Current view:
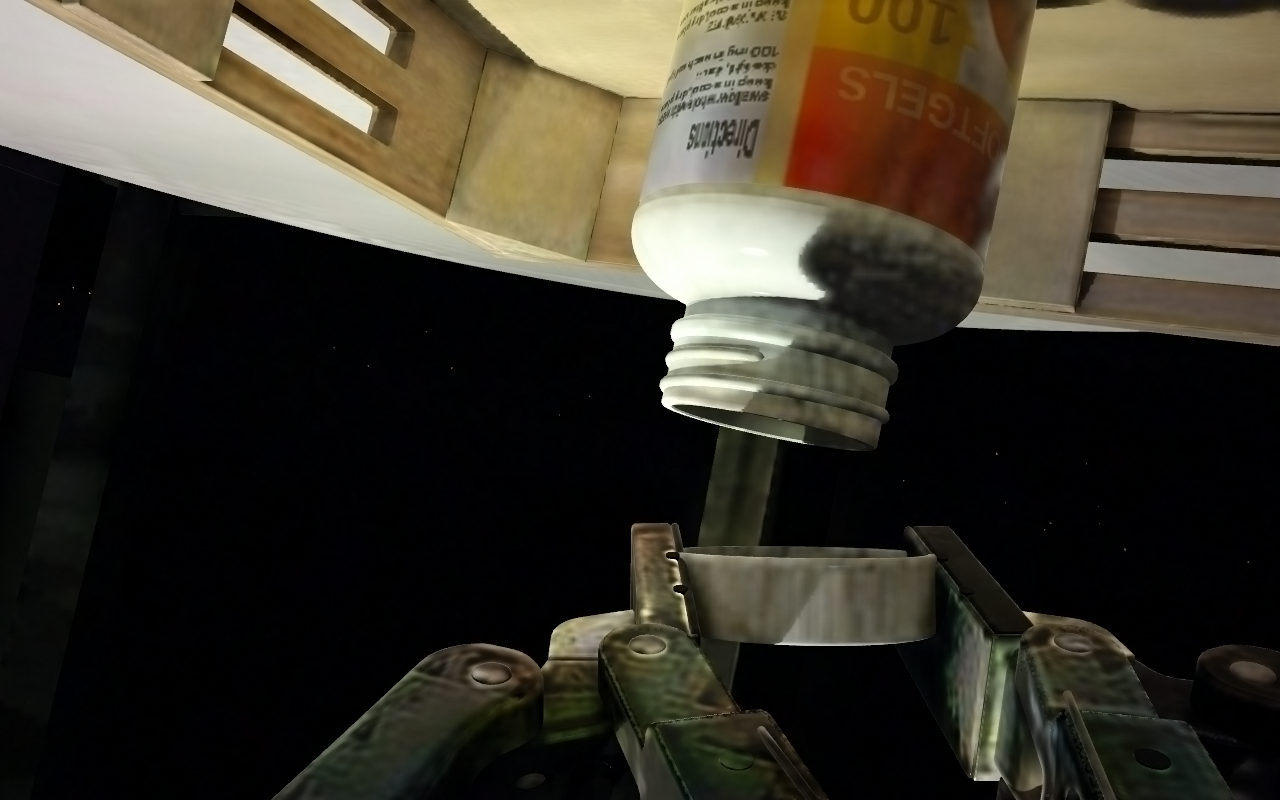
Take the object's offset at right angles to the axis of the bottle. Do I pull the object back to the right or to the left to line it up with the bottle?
left

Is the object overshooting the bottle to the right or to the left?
right

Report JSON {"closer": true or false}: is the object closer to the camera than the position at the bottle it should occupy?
{"closer": true}

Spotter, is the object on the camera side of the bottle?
Yes

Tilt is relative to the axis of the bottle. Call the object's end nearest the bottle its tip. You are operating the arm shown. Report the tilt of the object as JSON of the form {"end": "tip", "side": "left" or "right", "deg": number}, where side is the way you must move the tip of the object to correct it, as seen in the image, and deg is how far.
{"end": "tip", "side": "right", "deg": 11.9}

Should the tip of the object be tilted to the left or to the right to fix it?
The tip should be tilted to the right.

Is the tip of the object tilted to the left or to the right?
The tip is tilted to the left.
